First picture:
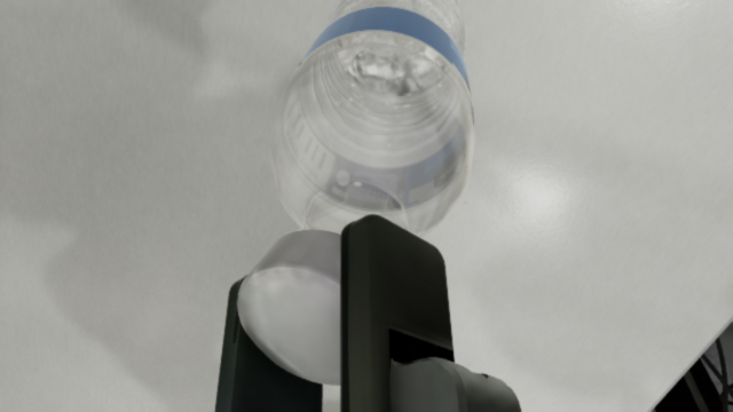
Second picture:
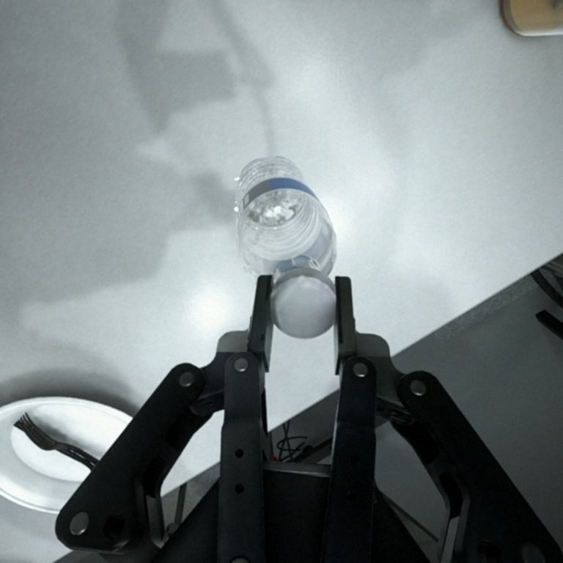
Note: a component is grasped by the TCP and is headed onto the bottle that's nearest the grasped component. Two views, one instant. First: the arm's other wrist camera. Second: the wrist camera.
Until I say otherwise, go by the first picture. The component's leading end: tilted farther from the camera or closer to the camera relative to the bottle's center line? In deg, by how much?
4° closer
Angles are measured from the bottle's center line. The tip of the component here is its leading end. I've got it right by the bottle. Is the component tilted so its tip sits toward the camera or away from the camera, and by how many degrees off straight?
Tip toward the camera, 4°
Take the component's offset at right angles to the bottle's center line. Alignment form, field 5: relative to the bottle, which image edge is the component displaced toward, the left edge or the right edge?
Left edge
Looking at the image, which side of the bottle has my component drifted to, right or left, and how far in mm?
Left, 2.0 mm
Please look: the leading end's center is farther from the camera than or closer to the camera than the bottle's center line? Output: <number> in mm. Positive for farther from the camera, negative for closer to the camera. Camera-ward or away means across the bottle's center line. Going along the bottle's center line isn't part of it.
-1.6
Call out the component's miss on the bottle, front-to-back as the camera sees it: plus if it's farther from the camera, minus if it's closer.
-1.6 mm
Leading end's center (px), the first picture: (332, 288)
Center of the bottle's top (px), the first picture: (350, 248)
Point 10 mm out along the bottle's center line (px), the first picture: (344, 277)
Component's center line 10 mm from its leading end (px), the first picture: (312, 323)
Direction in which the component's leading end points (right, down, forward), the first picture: [0.32, -0.53, 0.79]
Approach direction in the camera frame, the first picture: [0.10, -0.53, 0.84]
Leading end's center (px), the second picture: (304, 297)
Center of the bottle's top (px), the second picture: (299, 285)
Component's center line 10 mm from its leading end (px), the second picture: (303, 307)
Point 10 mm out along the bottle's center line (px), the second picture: (302, 295)
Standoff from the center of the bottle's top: 15.9 mm
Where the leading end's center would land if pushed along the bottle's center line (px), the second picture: (299, 280)
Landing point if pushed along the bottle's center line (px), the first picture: (343, 241)
